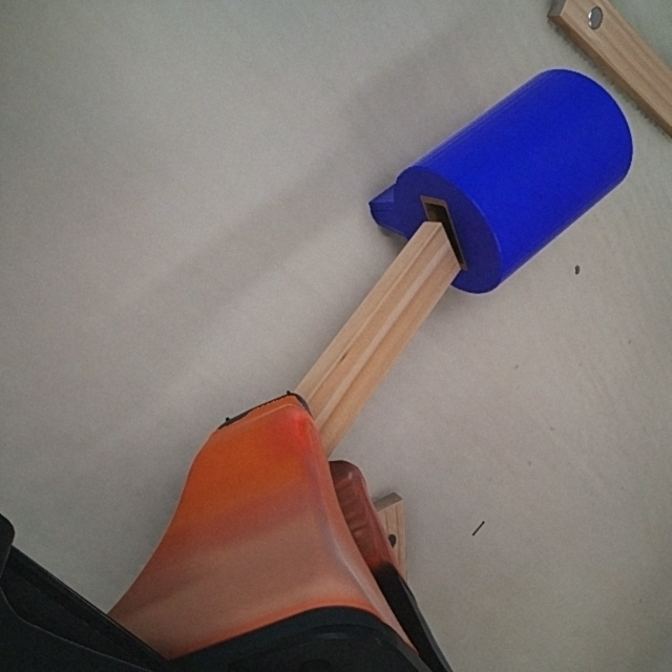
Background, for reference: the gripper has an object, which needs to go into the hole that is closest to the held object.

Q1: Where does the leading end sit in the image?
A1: [443, 245]
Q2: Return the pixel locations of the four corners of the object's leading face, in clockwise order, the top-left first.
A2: [423, 221], [442, 221], [462, 268], [444, 266]
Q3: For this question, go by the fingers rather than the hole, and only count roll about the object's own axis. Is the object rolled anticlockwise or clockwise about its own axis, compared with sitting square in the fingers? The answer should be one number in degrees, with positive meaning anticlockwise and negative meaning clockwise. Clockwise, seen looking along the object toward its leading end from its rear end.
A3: -1
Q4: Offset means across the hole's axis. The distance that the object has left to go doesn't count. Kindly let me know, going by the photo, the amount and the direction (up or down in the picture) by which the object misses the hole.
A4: Down, 2 mm
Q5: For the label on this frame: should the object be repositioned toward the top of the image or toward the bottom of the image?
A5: Top
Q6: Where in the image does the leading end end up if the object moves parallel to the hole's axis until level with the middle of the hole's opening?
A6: [452, 237]
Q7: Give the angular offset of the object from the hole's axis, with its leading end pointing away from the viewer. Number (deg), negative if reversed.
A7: 8
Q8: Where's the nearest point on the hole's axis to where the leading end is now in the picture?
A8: [434, 240]
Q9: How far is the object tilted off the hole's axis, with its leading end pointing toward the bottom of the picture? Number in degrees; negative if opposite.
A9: -13
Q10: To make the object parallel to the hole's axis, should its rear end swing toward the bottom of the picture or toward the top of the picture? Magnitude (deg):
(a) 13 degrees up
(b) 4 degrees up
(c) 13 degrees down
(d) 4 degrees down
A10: a
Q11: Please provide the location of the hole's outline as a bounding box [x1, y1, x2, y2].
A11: [423, 201, 464, 264]
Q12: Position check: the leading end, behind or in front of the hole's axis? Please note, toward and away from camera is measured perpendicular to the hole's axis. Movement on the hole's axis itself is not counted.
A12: in front
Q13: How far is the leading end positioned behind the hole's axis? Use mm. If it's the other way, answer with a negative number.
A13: -2
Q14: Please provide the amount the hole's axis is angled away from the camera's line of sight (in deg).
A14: 60 degrees
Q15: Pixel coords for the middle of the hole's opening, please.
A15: [444, 233]
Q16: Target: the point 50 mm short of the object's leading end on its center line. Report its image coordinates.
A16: [346, 377]
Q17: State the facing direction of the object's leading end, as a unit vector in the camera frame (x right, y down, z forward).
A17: [0.55, -0.72, 0.43]
